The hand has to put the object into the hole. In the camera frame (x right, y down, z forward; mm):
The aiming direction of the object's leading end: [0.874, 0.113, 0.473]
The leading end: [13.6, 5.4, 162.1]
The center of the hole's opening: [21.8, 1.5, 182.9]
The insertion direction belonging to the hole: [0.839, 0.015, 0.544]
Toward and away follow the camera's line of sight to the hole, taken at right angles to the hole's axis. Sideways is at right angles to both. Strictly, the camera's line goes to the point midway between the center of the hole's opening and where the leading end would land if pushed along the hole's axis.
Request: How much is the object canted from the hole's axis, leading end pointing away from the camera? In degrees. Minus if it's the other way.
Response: -4

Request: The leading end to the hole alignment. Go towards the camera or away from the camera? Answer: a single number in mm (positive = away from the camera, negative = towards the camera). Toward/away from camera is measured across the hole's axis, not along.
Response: 13

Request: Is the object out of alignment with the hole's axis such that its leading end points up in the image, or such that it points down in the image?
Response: Down

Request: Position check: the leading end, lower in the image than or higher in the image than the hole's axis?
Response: Lower
